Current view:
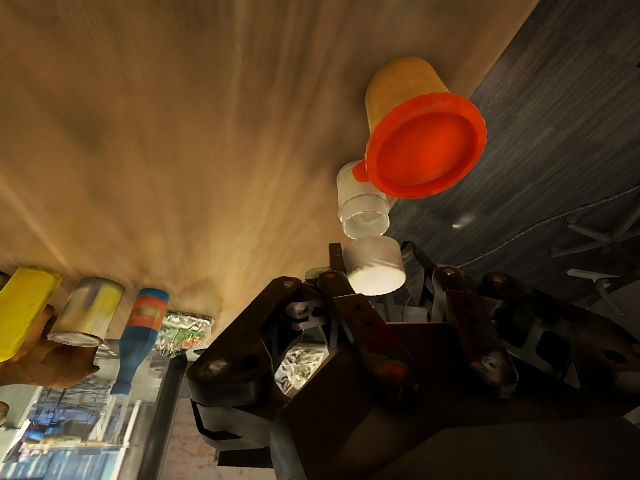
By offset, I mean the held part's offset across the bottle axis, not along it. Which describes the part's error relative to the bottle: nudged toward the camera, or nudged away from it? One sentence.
It's nudged toward the camera.
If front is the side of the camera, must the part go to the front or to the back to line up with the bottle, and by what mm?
To the back, 3 mm.
